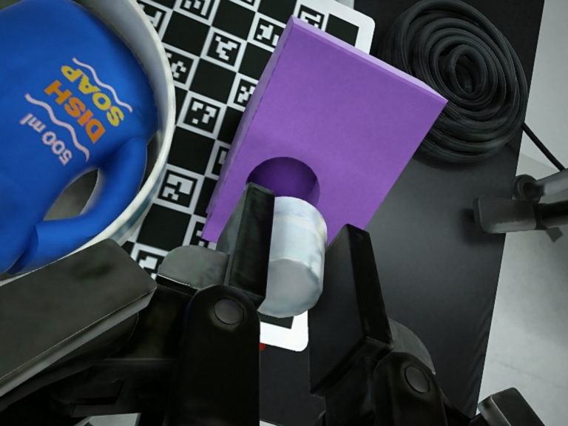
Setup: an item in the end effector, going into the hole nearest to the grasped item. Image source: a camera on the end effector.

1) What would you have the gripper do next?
Move the item 3.4 mm to the far side. Then slide it straight in.
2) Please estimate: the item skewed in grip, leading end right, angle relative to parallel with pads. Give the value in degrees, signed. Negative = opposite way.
1
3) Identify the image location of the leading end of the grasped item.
(283, 233)
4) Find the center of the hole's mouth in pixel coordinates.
(282, 192)
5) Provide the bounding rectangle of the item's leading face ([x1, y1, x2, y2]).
[240, 195, 326, 268]
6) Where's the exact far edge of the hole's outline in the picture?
(282, 225)
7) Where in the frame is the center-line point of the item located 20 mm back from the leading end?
(283, 279)
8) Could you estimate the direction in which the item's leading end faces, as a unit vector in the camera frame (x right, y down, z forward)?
[0.00, -0.51, 0.86]
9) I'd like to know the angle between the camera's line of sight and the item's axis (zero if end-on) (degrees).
34 degrees
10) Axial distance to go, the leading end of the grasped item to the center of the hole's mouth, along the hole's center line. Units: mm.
32.6 mm
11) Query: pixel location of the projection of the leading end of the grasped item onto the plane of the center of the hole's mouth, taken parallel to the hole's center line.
(282, 183)
